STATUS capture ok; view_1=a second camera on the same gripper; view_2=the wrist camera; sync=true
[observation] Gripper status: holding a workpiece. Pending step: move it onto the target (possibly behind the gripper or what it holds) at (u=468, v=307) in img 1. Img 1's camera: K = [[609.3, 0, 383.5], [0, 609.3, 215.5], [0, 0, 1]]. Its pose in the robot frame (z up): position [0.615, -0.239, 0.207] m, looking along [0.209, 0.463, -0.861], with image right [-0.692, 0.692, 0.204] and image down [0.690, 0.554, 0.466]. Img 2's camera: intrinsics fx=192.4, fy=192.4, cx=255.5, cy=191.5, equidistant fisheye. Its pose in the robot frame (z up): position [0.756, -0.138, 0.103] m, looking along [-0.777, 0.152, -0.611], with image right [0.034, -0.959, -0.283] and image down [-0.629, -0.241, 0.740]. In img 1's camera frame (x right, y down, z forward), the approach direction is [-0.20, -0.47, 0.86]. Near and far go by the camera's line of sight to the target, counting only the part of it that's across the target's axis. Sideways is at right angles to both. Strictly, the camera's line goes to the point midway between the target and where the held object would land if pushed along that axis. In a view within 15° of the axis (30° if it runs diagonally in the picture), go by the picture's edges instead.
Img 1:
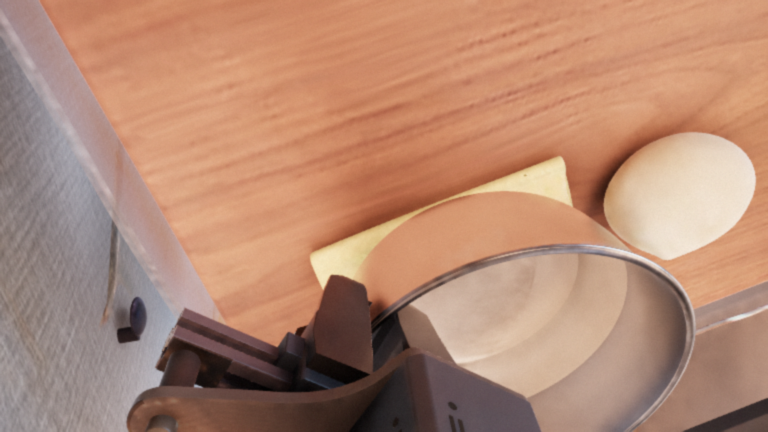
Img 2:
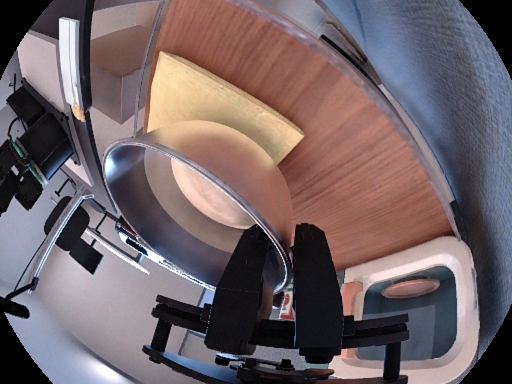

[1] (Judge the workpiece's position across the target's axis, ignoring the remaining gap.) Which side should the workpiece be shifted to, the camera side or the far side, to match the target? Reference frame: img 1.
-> The far side, 26.1 mm.
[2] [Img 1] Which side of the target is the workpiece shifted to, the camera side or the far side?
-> The camera side, 26.1 mm.
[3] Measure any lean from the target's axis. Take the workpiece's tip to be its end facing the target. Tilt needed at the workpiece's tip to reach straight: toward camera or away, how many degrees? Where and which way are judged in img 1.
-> Away, 6°
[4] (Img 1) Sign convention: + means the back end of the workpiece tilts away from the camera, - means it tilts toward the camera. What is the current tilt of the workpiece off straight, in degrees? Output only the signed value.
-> +6
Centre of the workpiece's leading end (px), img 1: (470, 287)
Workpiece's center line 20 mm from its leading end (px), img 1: (486, 326)
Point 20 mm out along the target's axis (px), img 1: (484, 337)
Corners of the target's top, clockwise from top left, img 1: (306, 261), (567, 159), (600, 344), (386, 430)
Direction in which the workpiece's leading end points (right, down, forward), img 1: [-0.17, -0.59, 0.79]
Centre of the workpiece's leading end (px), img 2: (220, 185)
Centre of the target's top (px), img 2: (201, 146)
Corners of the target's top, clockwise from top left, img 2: (157, 50), (306, 135), (233, 209), (144, 156)
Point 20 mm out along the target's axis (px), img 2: (187, 164)
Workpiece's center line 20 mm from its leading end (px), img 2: (205, 205)
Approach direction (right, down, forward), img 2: [0.28, -0.74, 0.61]
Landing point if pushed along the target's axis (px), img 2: (231, 165)
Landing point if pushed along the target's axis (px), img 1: (454, 259)
